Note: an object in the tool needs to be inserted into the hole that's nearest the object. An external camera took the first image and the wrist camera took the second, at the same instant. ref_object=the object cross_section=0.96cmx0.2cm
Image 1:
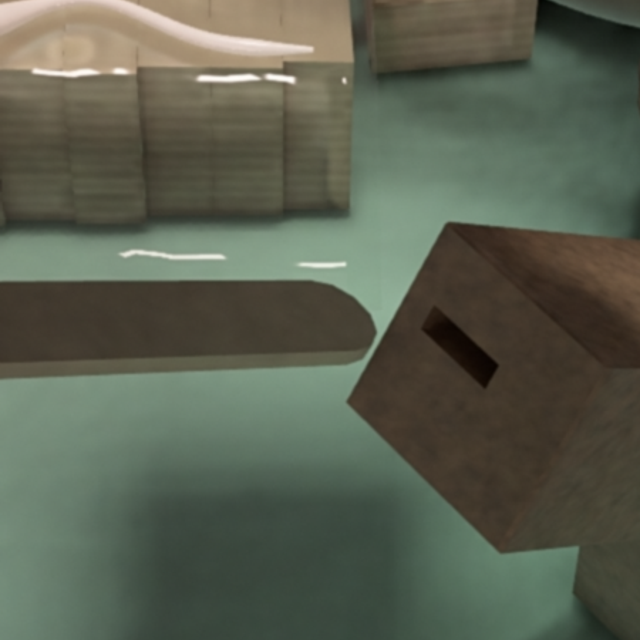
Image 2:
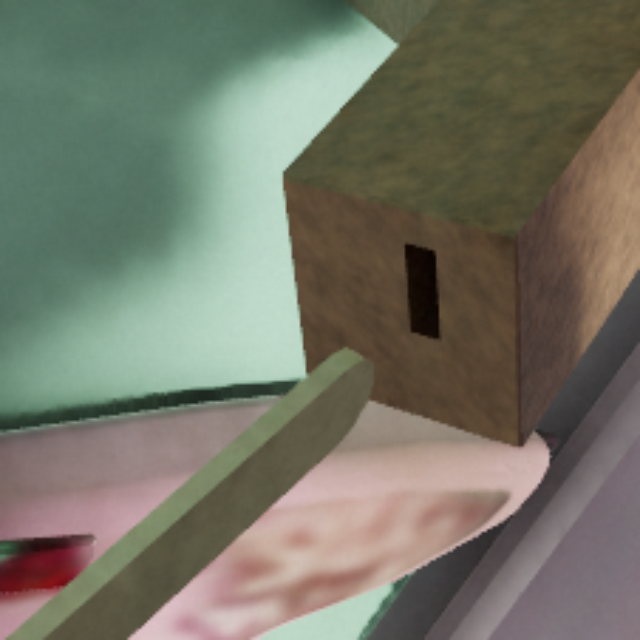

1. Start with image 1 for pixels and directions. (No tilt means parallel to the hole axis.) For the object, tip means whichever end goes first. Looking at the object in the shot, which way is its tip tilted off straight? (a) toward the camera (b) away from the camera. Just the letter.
a
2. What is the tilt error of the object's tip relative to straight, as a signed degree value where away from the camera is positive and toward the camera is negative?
-8°
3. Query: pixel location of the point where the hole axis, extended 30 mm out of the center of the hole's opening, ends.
(253, 341)
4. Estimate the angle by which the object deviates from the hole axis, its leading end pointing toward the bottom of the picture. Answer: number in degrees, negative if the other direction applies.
-3
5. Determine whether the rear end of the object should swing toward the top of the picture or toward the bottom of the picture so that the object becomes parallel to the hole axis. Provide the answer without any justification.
up
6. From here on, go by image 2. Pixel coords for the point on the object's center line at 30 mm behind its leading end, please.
(140, 575)
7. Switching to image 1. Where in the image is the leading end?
(366, 321)
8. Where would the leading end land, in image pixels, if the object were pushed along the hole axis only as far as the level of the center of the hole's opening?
(454, 324)
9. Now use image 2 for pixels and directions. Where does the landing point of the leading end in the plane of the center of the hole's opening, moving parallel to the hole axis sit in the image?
(436, 280)
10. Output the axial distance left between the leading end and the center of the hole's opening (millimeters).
14 mm
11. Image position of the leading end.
(365, 373)
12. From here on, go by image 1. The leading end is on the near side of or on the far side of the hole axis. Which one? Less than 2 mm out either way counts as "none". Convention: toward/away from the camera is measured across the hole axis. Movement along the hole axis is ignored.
none
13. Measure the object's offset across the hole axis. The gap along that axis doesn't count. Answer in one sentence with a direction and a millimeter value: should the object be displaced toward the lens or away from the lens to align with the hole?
It should be displaced 1 mm toward the lens.
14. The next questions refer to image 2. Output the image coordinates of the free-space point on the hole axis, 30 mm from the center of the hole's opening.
(257, 508)
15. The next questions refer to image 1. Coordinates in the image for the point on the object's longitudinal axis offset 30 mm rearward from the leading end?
(106, 327)
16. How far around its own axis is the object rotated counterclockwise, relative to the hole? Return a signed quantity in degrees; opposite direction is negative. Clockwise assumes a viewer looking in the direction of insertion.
-10
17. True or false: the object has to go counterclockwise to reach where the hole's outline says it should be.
True.
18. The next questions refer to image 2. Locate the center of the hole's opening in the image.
(422, 292)
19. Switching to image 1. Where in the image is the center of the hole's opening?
(459, 346)
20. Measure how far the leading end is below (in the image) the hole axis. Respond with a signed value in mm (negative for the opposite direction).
-2
